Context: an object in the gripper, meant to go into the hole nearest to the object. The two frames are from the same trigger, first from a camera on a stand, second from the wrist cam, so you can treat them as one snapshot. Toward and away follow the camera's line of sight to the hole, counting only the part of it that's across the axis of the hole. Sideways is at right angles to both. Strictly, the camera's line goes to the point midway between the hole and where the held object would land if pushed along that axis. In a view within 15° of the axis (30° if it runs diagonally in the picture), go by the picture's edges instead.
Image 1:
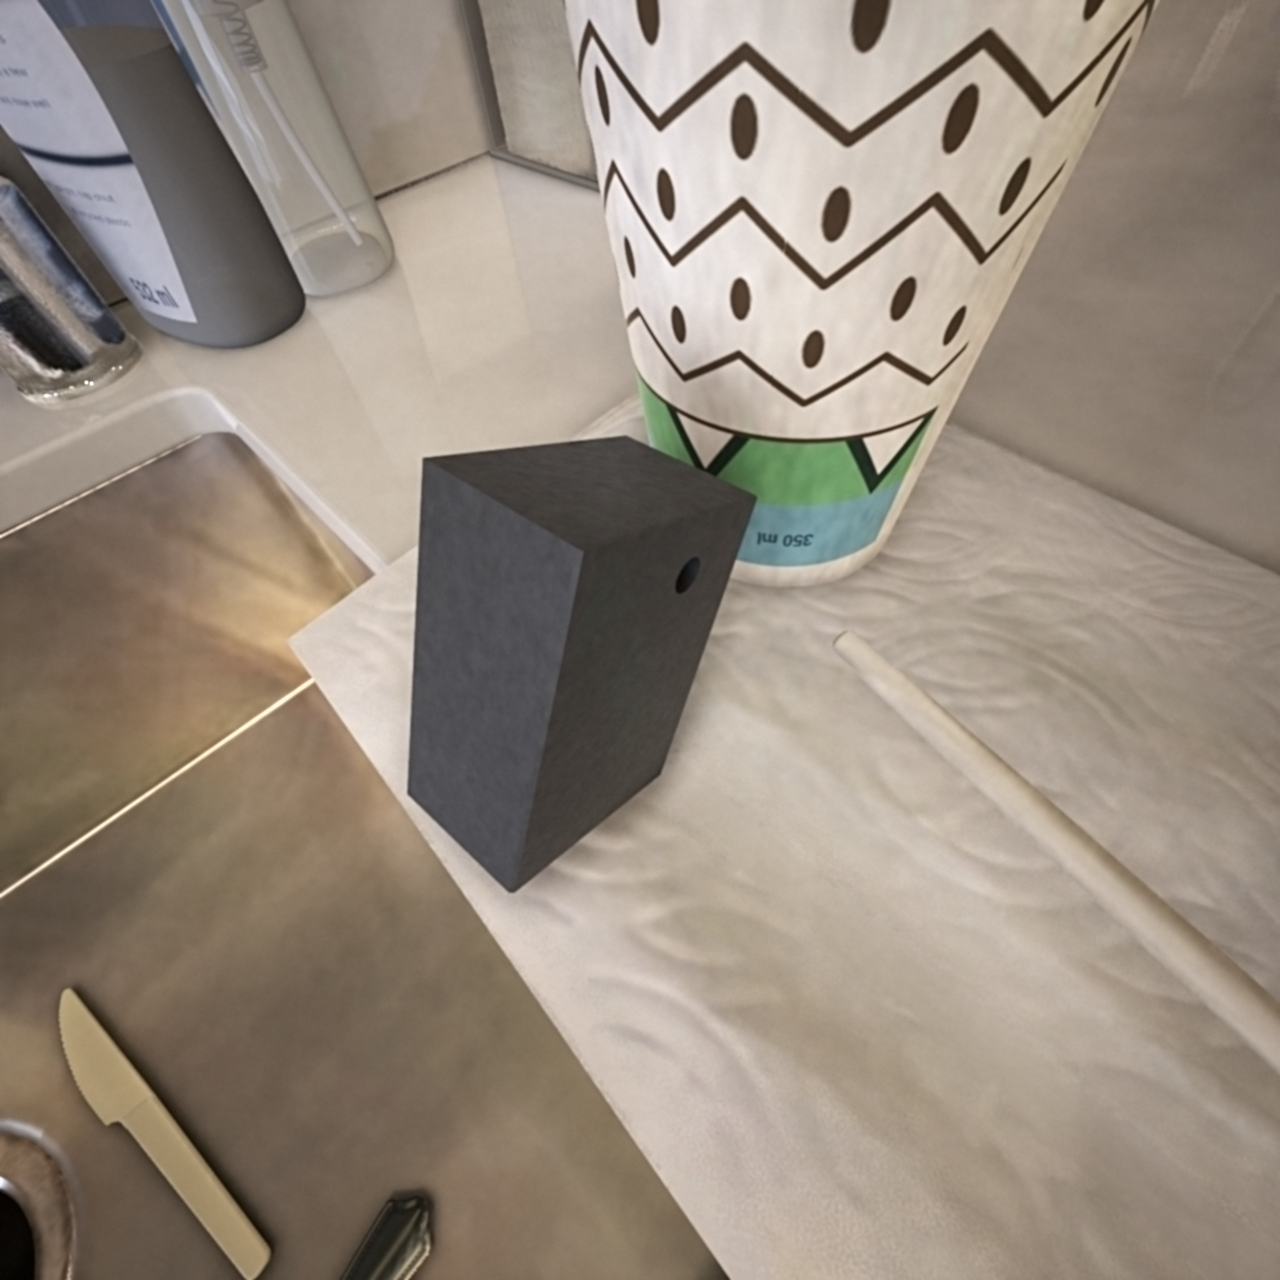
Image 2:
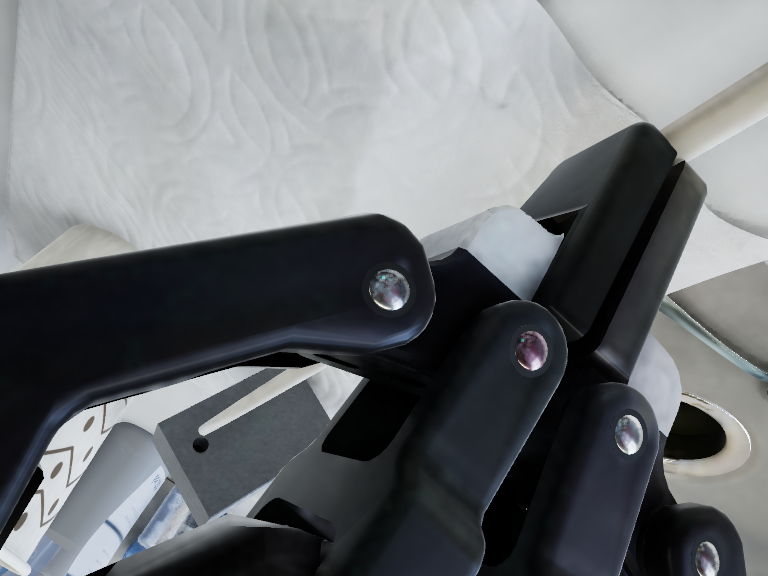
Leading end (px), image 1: [839, 637]
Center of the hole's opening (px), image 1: [687, 575]
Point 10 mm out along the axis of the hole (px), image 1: [746, 608]
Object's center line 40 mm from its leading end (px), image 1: [1135, 906]
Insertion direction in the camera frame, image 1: [-0.77, -0.49, 0.42]
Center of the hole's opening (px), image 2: [200, 444]
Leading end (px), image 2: [202, 430]
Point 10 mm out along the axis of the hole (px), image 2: [204, 438]
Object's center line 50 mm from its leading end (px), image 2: [268, 390]
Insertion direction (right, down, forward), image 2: [-0.37, 0.44, 0.82]
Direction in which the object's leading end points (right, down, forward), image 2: [-0.58, 0.39, 0.71]
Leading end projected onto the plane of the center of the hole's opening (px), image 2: [194, 446]
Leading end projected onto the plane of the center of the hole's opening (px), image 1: [695, 559]
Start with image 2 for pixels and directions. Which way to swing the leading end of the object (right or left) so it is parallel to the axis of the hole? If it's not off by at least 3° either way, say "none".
Right
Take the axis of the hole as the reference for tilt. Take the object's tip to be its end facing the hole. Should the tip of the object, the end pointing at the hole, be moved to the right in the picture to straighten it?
Yes
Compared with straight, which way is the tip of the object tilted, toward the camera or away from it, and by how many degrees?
Toward the camera, 6°
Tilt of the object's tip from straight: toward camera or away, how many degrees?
Toward, 6°
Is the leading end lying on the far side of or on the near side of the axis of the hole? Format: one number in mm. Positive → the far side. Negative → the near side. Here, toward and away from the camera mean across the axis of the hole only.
-1.7
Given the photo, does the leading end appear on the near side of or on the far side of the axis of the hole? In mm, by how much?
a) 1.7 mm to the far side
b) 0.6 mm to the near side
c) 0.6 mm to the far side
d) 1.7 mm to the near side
d
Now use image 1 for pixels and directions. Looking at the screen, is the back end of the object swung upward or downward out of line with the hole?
downward
